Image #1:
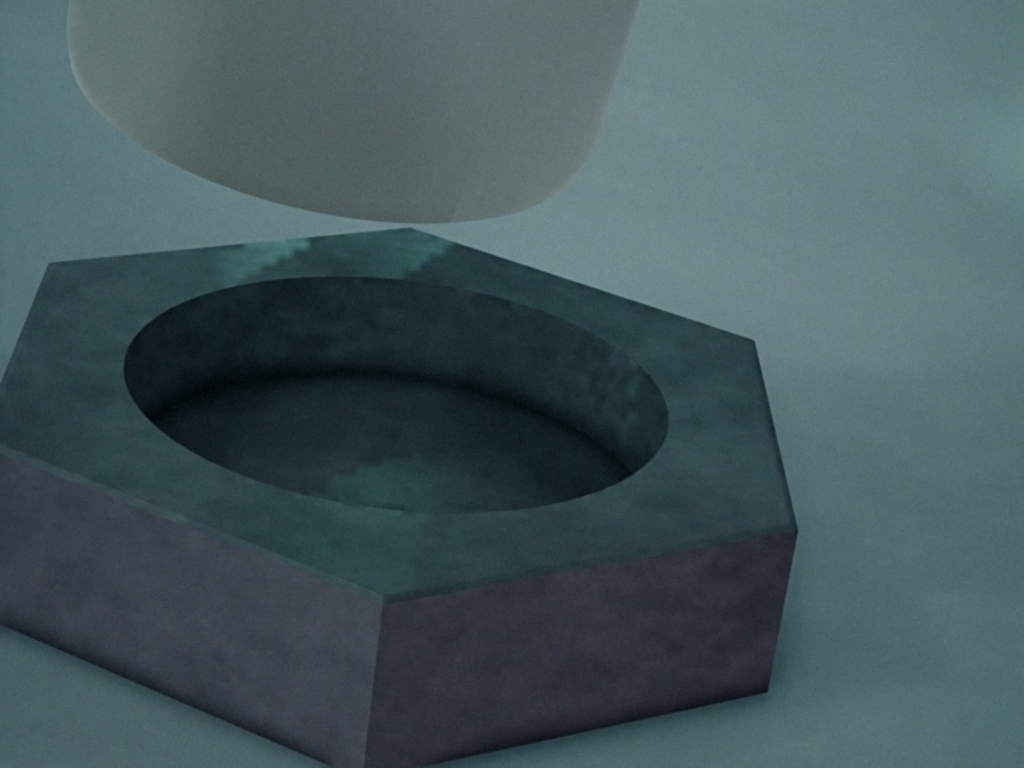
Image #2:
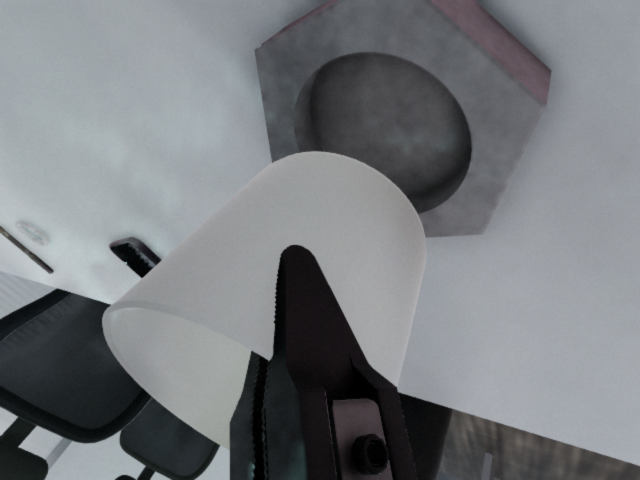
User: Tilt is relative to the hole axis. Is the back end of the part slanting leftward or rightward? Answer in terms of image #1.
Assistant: It slants rightward.
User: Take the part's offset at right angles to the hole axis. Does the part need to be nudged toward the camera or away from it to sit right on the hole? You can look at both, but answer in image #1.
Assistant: Toward it
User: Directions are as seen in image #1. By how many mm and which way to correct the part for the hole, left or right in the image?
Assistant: 14.0 mm right
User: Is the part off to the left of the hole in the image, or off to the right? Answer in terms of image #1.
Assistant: It's off to the left.
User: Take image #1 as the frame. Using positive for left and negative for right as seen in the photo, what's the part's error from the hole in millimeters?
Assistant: +14.0 mm
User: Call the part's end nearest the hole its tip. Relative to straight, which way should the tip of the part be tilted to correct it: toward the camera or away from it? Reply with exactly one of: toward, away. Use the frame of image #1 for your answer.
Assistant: toward
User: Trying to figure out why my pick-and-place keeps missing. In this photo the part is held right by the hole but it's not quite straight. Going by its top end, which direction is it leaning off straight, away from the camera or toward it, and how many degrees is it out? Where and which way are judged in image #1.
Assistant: Toward the camera, 6.4°
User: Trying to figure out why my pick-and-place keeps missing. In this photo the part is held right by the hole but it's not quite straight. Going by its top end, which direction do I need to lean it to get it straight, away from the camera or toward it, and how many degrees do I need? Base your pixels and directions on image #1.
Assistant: Away from the camera, 6.4°
